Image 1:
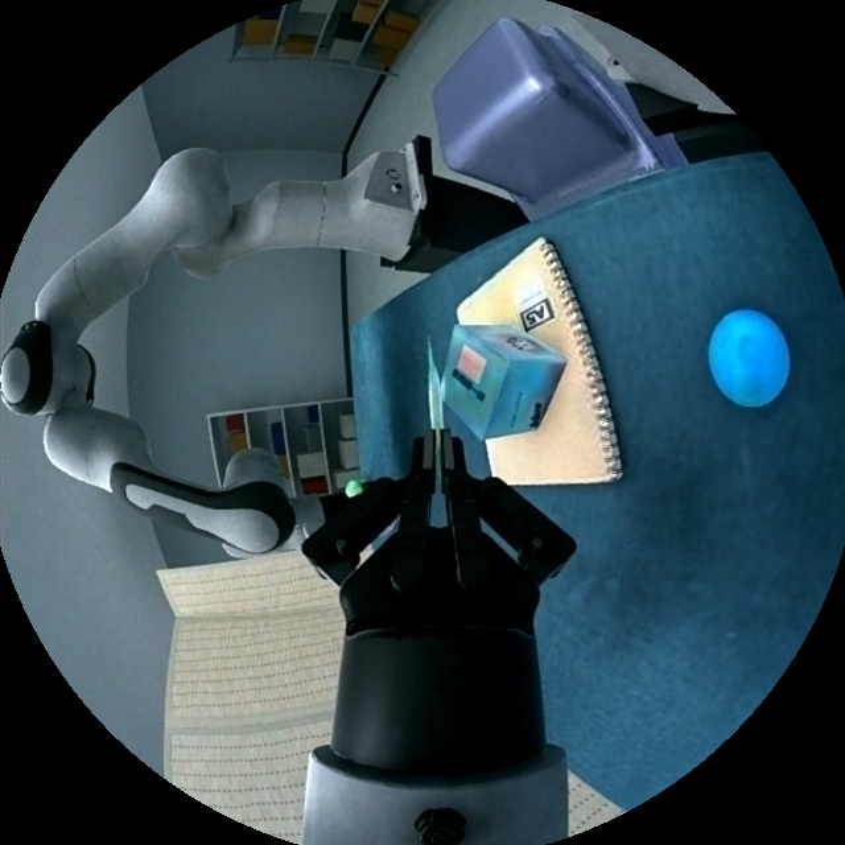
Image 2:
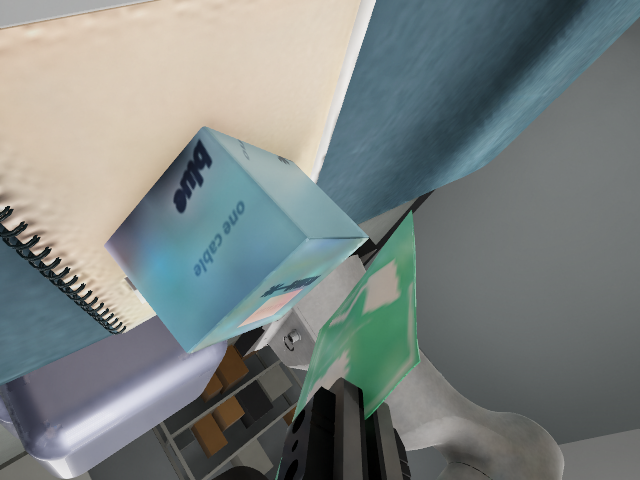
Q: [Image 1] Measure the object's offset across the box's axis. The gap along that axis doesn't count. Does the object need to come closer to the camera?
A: No.
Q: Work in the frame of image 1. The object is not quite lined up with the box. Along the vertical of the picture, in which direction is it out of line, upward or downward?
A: Downward
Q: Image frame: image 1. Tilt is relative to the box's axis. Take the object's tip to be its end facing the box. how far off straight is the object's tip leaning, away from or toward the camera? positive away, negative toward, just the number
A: -28.1°
